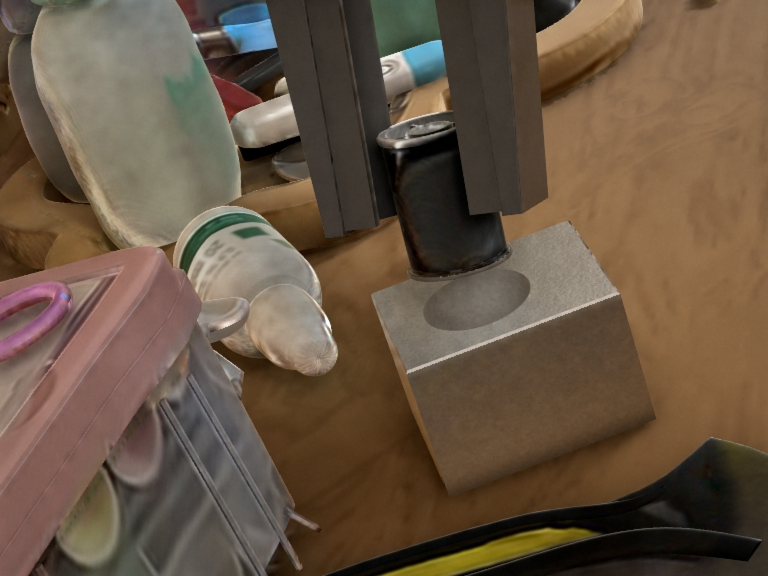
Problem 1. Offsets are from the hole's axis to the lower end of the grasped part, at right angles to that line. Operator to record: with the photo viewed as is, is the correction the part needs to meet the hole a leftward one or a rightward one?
Rightward
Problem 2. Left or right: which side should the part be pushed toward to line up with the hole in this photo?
right
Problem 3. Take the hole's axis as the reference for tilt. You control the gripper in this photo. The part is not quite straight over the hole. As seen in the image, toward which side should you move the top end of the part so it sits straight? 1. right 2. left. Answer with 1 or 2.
2
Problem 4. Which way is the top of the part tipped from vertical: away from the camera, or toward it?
away
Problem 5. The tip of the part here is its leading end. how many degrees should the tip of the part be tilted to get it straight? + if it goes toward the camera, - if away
-12°
